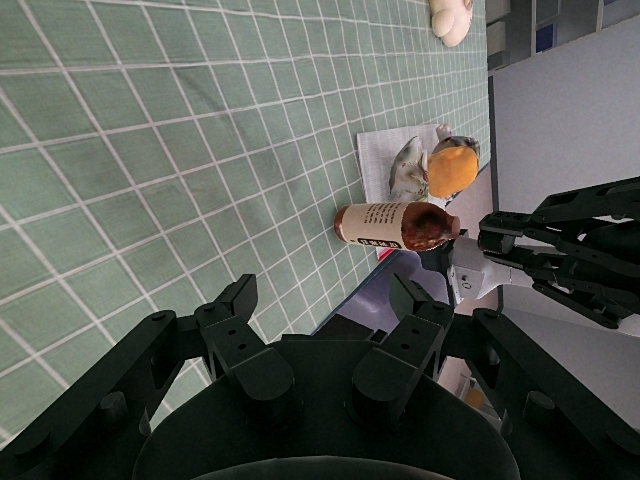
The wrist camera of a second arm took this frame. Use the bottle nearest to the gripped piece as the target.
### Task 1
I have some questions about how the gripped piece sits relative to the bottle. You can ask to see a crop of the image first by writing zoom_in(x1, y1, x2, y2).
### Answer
zoom_in(430, 190, 540, 300)
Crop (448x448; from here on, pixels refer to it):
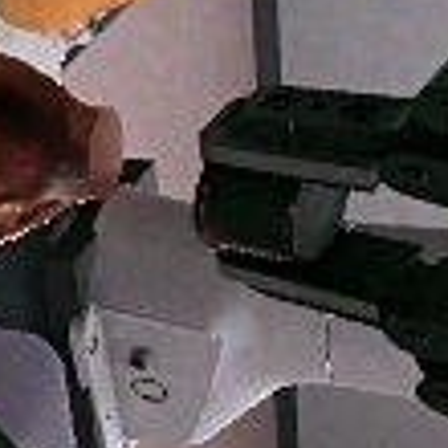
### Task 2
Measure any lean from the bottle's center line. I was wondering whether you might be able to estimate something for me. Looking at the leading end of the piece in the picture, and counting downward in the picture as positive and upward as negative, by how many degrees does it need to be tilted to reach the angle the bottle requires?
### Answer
+8°
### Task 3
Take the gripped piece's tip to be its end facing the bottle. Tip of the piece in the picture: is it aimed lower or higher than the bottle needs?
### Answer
higher
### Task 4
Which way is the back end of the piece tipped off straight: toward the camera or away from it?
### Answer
The back end is tipped toward the camera.
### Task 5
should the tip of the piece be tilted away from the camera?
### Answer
no
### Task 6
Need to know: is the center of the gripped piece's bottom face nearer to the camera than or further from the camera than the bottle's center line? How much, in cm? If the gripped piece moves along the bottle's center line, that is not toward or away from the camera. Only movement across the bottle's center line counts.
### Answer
Unclear from this view: probably between 0.00 cm and 1.30 cm further. I'd look again from closer, or from another side.
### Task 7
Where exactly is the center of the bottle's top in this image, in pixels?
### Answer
x=106, y=153
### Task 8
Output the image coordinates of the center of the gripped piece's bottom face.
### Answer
x=228, y=188
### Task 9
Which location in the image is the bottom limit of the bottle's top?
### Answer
x=102, y=200
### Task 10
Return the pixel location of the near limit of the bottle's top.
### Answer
x=88, y=152
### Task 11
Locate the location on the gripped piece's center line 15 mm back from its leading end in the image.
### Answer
x=294, y=200
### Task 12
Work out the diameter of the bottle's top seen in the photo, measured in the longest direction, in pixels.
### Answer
94
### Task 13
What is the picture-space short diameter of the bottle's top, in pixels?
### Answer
34
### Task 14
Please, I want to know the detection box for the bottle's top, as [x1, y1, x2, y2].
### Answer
[88, 106, 123, 200]
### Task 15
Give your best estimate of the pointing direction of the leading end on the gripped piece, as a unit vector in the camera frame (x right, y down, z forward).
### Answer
[-0.48, -0.21, 0.85]
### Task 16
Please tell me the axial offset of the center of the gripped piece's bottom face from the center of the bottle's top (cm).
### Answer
2.72
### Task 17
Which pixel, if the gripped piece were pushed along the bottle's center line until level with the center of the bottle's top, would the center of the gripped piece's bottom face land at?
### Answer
x=115, y=182
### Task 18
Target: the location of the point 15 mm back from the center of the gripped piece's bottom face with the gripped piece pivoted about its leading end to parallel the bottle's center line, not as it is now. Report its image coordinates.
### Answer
x=299, y=192
